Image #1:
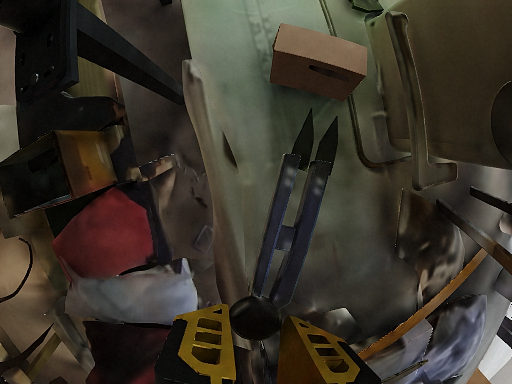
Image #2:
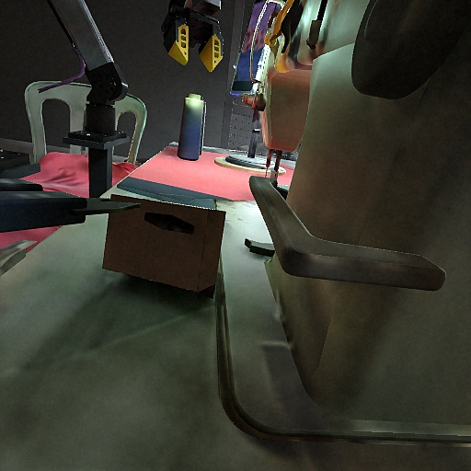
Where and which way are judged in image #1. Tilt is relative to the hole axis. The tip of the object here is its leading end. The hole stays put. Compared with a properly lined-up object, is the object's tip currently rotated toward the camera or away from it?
The tip is rotated 6° toward the camera.
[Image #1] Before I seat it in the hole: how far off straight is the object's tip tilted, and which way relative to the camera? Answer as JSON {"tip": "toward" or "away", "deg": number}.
{"tip": "toward", "deg": 6}
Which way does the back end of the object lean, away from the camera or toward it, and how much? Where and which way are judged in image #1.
Away from the camera, 6 degrees.
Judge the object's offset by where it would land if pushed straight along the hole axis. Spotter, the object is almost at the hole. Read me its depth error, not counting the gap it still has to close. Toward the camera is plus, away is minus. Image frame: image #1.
+7.3 mm
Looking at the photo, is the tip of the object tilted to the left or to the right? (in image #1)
To the right.
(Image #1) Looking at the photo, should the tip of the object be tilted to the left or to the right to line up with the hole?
To the left.
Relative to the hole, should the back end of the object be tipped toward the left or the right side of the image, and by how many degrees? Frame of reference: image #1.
Toward the right side, 4 degrees
